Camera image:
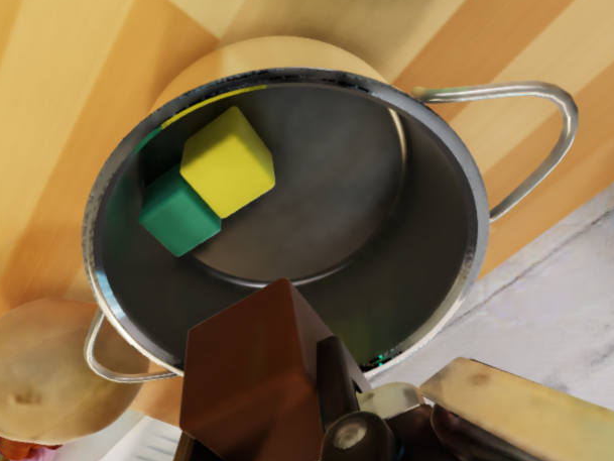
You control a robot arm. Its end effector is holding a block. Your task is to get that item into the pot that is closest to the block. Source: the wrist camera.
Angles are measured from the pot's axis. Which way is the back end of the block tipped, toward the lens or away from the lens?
Toward the lens
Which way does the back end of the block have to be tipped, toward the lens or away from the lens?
Away from the lens
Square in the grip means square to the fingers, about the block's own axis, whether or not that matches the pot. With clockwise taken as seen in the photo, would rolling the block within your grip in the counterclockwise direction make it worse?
Yes
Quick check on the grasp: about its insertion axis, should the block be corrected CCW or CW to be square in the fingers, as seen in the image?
CW
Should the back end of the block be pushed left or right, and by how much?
Left, 2°
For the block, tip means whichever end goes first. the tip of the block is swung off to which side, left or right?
left
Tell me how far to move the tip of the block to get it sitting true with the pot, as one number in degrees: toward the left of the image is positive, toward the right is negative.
-2°
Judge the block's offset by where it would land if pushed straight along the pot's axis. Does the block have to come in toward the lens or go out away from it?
in
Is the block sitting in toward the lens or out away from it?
out
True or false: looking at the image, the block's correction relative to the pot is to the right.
True
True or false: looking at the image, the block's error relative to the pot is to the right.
False
